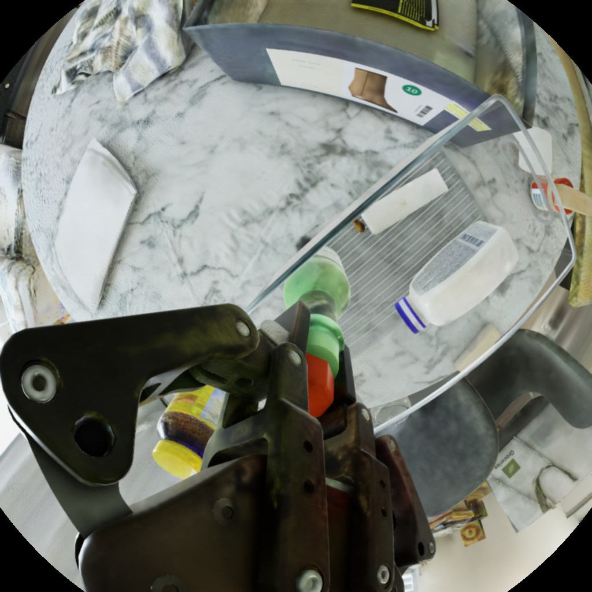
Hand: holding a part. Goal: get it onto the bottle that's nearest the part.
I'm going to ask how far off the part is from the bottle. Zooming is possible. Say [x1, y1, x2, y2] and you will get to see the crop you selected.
[250, 310, 380, 440]
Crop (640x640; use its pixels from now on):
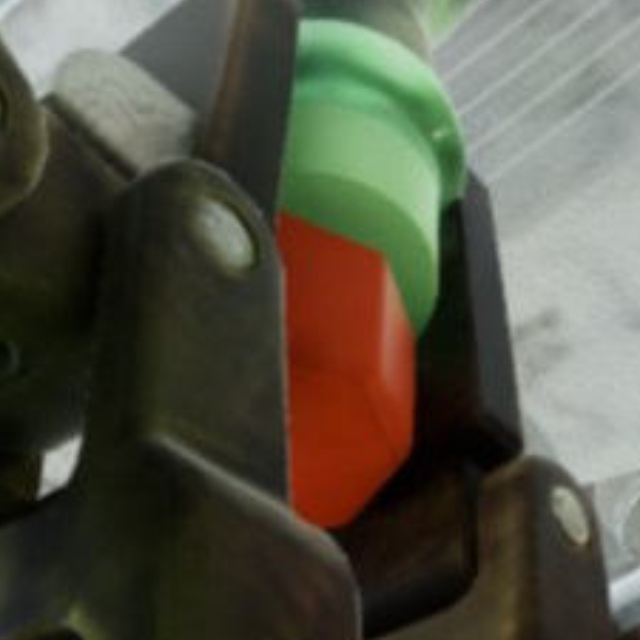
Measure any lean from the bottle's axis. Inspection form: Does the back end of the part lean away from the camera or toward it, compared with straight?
The back end leans 5.9° away from the camera.
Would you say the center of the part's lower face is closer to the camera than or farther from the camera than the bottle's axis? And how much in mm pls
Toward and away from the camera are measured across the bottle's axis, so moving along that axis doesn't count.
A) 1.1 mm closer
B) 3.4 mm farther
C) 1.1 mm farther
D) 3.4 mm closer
B
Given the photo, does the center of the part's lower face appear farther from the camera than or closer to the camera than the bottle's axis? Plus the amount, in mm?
farther, 3.4 mm
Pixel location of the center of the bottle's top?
(303, 287)
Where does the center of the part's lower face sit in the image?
(264, 327)
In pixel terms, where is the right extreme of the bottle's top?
(439, 298)
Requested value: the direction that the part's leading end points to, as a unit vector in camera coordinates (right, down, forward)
[0.11, -0.43, 0.89]
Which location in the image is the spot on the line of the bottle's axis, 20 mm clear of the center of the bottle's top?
(288, 459)
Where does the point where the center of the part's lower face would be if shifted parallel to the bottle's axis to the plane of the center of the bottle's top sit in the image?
(265, 316)
